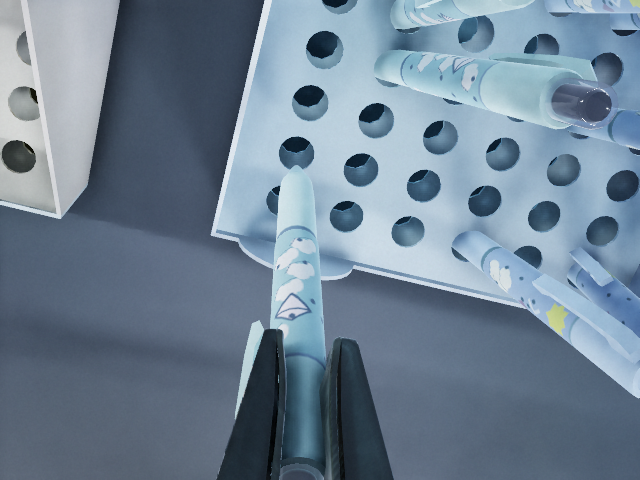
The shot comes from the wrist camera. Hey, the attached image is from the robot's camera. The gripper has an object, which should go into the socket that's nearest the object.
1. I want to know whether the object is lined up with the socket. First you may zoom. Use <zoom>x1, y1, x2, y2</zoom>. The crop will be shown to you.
<zoom>230, 120, 340, 230</zoom>
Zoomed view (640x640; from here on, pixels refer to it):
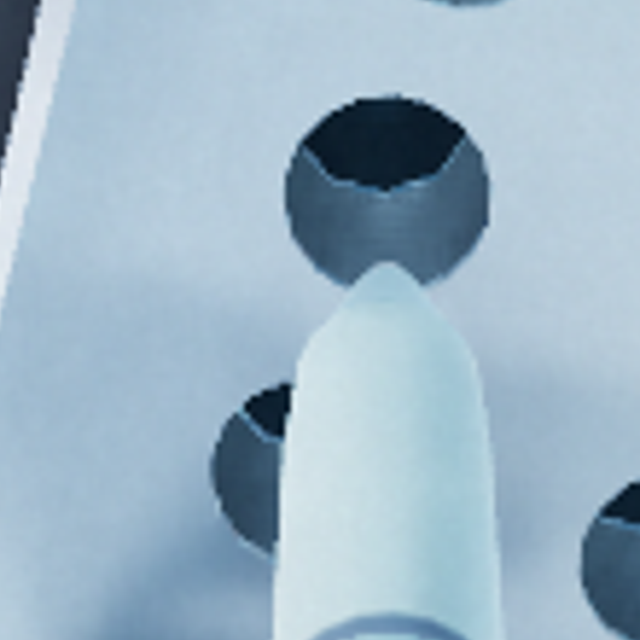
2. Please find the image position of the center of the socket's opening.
(387, 196)
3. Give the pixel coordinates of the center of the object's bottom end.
(387, 281)
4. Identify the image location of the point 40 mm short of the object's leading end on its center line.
(386, 615)
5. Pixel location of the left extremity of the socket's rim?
(282, 196)
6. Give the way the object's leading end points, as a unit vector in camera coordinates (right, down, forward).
[-0.03, -0.47, 0.88]
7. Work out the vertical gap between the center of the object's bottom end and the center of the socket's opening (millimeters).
11.1 mm
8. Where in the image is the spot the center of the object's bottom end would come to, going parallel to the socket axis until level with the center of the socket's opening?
(387, 225)
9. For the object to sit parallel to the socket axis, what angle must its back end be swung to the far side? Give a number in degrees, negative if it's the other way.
-6
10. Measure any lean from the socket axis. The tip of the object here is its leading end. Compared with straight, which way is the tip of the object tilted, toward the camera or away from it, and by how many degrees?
Toward the camera, 6°
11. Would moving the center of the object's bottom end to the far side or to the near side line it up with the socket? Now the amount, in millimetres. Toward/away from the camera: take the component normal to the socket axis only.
near side, 1.7 mm
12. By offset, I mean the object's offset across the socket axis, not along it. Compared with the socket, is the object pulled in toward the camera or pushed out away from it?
Pushed out
